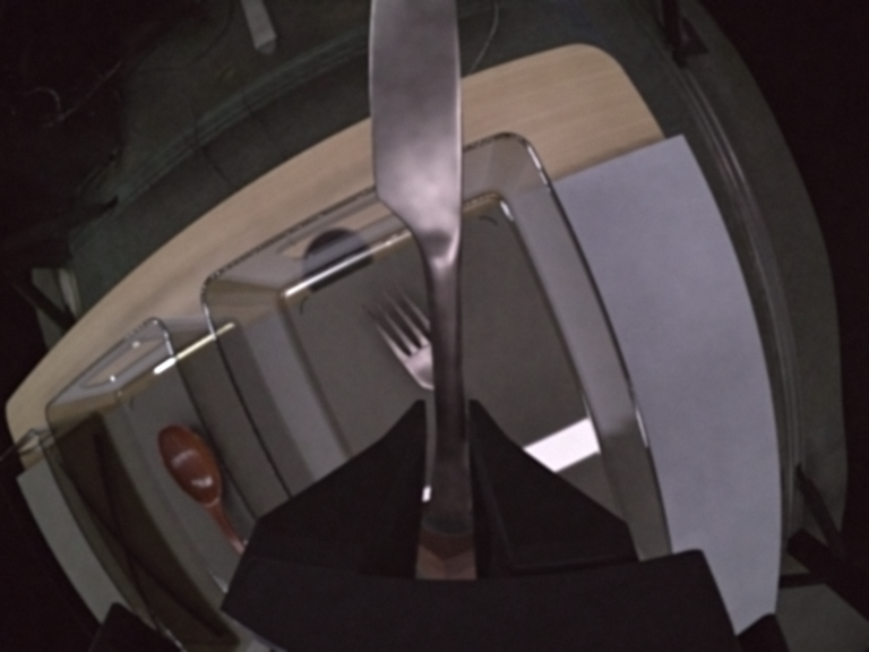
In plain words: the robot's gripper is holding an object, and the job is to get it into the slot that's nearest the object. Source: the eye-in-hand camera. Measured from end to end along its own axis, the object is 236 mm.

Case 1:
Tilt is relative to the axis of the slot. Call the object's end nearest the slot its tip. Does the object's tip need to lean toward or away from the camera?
It needs to lean away from the camera.
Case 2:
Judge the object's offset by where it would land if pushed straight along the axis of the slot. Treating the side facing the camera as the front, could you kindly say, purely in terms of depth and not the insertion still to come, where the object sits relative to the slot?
Behind it
